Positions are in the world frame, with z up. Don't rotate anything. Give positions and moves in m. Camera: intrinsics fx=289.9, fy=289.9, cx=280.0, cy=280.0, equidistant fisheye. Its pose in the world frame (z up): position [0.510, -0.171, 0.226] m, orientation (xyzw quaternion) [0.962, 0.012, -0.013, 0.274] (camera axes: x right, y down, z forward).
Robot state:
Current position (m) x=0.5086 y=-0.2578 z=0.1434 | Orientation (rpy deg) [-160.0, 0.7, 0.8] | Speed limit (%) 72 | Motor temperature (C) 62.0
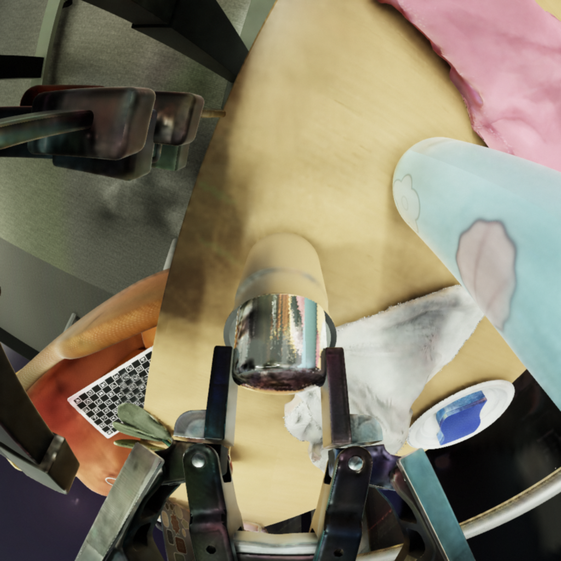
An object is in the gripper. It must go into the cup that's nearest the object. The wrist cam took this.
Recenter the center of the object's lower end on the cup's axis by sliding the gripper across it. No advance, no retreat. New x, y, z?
x=0.5081 y=-0.2815 z=0.1434

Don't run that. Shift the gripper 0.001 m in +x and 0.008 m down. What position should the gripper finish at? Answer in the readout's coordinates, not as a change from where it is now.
x=0.5096 y=-0.2578 z=0.1354

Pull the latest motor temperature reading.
62.0 C
